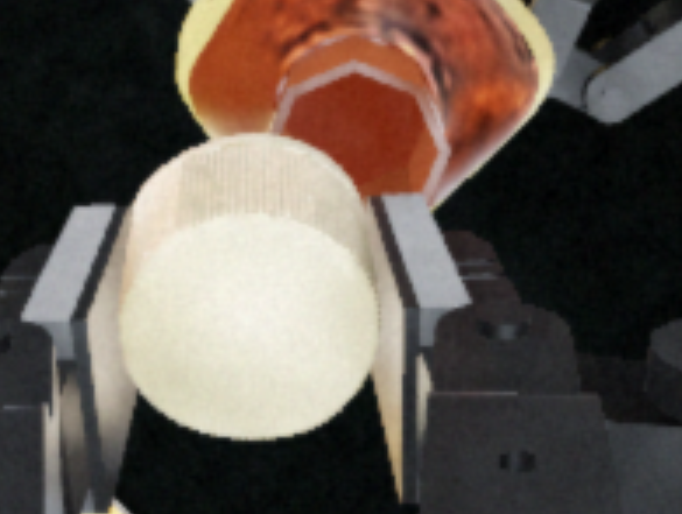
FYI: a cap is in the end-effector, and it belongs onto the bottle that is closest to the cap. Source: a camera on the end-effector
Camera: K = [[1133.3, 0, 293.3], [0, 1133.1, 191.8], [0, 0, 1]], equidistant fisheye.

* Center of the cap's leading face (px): [248, 239]
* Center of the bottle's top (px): [355, 153]
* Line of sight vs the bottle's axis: 15°
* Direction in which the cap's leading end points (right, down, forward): [-0.03, -0.38, 0.93]
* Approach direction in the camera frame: [0.06, -0.30, 0.95]
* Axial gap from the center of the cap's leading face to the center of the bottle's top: 3.2 mm
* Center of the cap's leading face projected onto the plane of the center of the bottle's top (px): [251, 231]
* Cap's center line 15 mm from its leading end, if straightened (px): [236, 281]
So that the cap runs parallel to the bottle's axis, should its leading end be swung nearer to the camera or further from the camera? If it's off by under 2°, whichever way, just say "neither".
Further
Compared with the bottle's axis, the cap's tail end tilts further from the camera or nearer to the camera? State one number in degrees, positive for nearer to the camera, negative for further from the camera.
-4
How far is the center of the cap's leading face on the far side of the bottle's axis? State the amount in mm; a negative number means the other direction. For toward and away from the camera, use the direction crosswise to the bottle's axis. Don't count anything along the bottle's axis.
13.0
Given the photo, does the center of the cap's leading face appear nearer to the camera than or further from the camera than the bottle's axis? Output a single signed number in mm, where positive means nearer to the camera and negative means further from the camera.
-13.0
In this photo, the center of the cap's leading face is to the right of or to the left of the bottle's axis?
Left
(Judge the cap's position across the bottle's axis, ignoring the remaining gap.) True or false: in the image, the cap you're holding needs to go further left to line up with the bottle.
False
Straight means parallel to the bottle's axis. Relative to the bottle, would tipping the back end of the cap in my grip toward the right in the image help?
No
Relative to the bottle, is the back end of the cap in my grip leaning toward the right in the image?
Yes
